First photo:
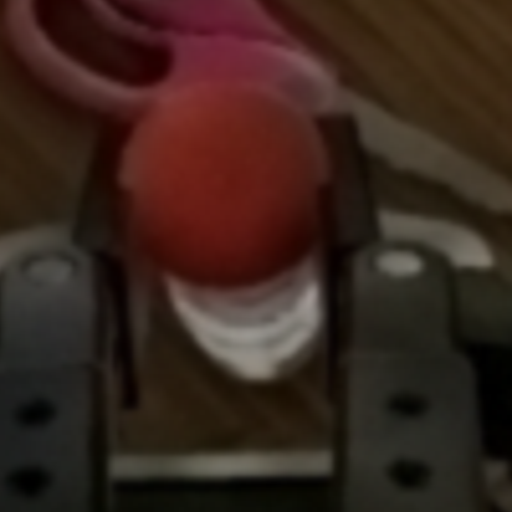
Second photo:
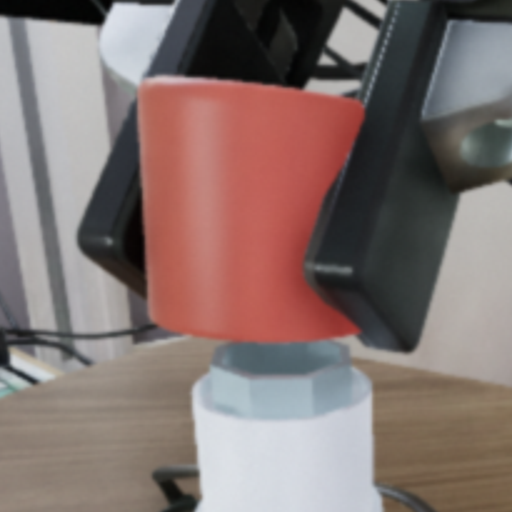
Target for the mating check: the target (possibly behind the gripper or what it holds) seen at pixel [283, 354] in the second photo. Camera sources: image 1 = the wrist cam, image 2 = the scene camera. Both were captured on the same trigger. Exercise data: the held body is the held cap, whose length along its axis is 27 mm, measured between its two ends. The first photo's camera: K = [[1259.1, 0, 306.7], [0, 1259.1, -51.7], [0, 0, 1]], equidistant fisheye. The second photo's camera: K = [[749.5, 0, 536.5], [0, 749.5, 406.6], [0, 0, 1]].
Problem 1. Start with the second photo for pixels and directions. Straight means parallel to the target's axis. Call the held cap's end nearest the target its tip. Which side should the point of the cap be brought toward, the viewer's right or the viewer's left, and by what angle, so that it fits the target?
The viewer's right, 2°
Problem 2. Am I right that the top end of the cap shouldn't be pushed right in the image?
Yes
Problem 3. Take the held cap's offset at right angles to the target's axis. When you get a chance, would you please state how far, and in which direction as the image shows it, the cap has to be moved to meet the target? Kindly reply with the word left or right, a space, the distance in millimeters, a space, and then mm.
right 2 mm
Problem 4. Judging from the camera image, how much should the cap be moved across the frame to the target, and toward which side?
2 mm toward the right
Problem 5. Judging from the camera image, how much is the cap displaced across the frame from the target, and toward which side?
2 mm toward the left
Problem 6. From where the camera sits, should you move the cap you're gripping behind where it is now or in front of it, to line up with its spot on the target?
Behind
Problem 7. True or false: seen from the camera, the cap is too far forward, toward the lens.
True
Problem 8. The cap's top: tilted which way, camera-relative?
Away from the camera.
